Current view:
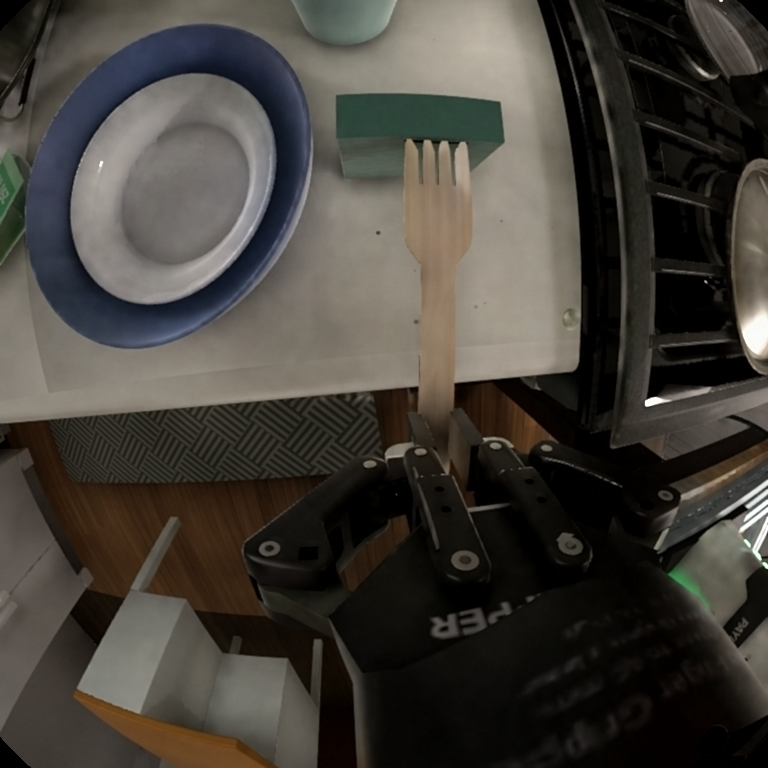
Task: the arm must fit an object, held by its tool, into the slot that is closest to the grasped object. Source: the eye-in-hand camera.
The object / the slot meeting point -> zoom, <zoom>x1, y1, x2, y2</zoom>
<zoom>260, 120, 560, 420</zoom>
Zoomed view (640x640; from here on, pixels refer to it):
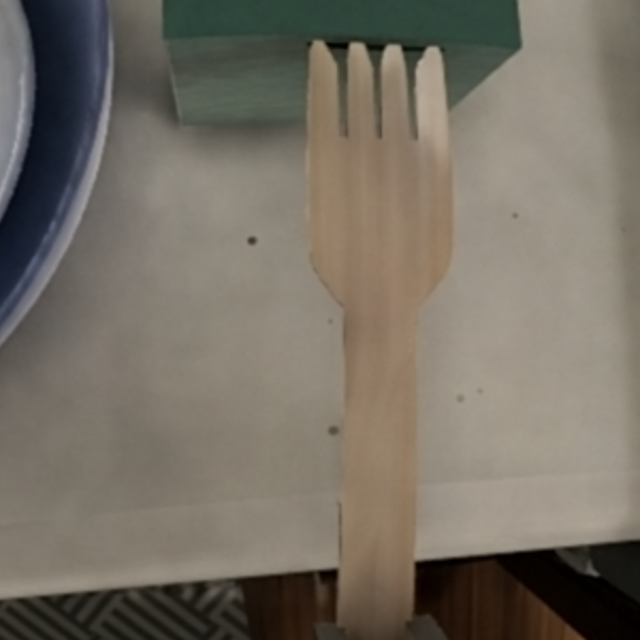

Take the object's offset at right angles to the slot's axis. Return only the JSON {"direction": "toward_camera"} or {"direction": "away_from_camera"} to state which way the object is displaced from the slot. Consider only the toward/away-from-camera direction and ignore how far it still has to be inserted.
{"direction": "toward_camera"}

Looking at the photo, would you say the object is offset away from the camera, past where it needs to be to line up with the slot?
No

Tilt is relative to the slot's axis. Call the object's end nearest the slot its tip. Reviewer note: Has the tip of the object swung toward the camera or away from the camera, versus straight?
The tip has swung 4° toward the camera.

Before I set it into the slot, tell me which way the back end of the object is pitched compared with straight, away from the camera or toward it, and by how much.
Away from the camera by 4°

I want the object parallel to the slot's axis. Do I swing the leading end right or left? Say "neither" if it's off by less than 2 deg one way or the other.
neither

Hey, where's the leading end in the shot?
(375,44)

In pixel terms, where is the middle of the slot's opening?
(376,47)

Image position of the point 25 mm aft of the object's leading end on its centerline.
(379,165)

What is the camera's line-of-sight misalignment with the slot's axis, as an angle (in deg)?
69

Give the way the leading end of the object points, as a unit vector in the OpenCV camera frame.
[-0.02, -0.93, -0.37]

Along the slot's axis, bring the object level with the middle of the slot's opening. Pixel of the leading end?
(375,36)

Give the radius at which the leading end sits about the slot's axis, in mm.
6.7
